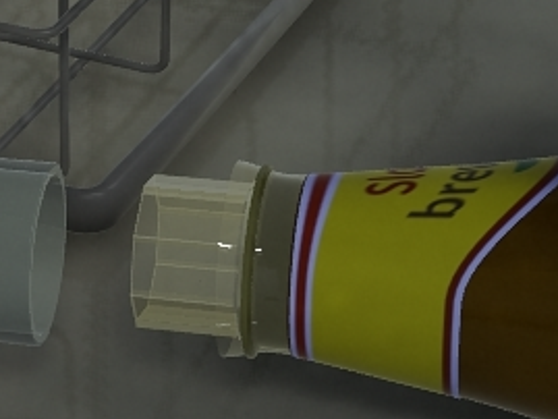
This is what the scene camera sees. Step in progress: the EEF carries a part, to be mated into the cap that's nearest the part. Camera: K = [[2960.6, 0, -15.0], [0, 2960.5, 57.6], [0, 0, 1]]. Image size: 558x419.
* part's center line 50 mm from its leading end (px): (439, 277)
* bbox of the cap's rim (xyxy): [31, 174, 64, 334]
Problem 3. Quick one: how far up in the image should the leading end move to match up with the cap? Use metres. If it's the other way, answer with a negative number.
-0.0024
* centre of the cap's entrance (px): (48, 254)
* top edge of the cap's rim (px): (55, 173)
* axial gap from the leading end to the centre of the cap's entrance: 0.0171 m
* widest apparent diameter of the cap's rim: 160 px
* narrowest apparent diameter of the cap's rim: 30 px
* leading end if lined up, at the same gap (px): (145, 264)
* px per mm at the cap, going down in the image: 5.8
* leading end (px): (145, 250)
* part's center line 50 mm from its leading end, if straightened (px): (439, 278)
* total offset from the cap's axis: 0.0029 m
